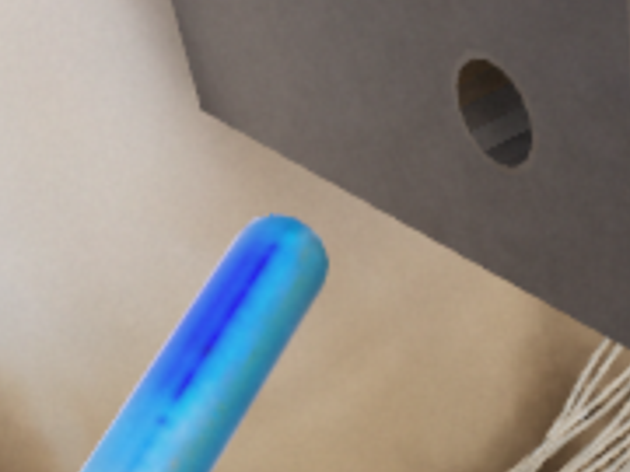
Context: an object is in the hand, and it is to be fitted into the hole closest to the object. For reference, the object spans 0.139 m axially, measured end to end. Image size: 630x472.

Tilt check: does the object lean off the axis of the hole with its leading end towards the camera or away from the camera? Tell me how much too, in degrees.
20.4° away
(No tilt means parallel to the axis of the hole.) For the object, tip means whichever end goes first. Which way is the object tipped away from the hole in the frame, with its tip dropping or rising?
rising
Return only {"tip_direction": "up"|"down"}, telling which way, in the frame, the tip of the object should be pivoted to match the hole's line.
{"tip_direction": "down"}
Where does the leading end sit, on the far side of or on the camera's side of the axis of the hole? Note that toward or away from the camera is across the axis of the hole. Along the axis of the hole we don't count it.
camera's side
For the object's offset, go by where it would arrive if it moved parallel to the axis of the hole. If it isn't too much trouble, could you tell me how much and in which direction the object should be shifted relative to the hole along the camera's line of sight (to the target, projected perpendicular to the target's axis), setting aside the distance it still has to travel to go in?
2.5 mm away from the camera
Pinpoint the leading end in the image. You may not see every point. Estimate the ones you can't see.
(294, 239)
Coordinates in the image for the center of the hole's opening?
(493, 113)
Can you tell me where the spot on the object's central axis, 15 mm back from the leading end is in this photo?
(218, 357)
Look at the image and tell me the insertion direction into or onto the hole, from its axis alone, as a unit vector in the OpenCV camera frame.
[0.87, -0.46, 0.19]
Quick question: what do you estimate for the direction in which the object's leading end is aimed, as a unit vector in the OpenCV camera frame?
[0.50, -0.73, 0.47]
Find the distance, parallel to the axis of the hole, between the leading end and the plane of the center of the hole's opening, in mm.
25.0 mm
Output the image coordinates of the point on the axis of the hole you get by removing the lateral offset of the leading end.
(276, 226)
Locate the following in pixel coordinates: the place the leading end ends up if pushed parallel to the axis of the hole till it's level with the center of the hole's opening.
(514, 123)
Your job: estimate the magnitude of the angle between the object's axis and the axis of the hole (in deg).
30.4
